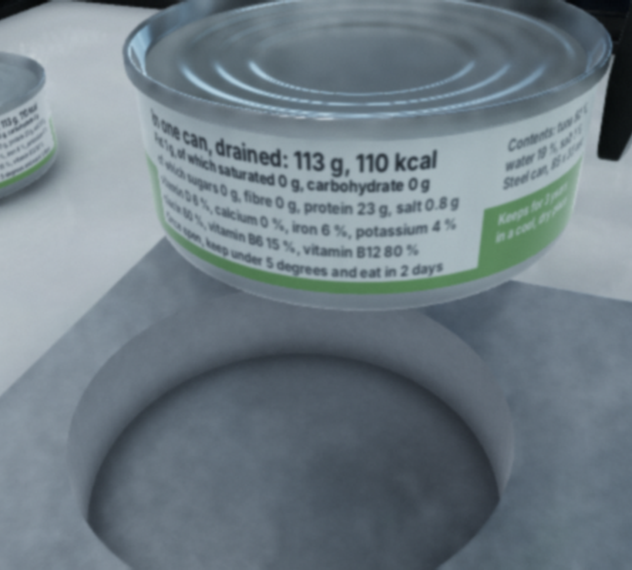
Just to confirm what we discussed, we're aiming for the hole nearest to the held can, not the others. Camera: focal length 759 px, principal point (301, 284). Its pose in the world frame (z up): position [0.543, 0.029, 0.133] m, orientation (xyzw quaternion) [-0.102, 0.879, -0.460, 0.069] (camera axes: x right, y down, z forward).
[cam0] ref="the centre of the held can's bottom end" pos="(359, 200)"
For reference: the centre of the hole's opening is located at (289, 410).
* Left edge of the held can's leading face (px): (166, 203)
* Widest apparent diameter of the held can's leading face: 399 px
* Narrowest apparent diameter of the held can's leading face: 193 px
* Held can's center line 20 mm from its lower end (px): (360, 107)
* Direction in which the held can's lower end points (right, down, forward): [0.03, 0.82, 0.57]
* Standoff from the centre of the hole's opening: 29.8 mm
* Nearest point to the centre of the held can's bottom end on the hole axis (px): (283, 285)
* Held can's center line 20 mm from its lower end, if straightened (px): (361, 107)
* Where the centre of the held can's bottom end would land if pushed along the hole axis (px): (357, 315)
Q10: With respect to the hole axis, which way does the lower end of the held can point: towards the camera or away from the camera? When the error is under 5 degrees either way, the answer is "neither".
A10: neither
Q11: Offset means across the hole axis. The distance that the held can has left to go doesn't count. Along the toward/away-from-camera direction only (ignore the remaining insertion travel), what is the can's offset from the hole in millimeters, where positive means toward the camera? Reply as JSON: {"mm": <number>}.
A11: {"mm": -30.8}
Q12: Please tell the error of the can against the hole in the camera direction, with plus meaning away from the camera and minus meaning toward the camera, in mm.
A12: +30.8 mm
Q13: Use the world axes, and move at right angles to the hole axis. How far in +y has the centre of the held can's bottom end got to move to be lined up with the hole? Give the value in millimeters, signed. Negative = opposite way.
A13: 33.3
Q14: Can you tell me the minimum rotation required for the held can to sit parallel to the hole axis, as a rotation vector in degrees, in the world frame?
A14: [0, 0, 0]
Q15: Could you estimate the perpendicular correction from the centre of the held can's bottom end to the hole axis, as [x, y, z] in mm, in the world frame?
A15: [7.3, 33.3, 0.0]
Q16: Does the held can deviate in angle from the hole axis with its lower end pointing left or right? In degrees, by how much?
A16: 0.2 degrees right
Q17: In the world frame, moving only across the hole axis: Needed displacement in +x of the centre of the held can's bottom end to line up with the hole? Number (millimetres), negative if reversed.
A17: 7.3
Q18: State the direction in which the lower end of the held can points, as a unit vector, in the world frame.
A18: [0.00, 0.00, -1.00]
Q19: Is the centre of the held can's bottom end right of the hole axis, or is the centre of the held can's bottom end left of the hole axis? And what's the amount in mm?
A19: 14.5 mm right
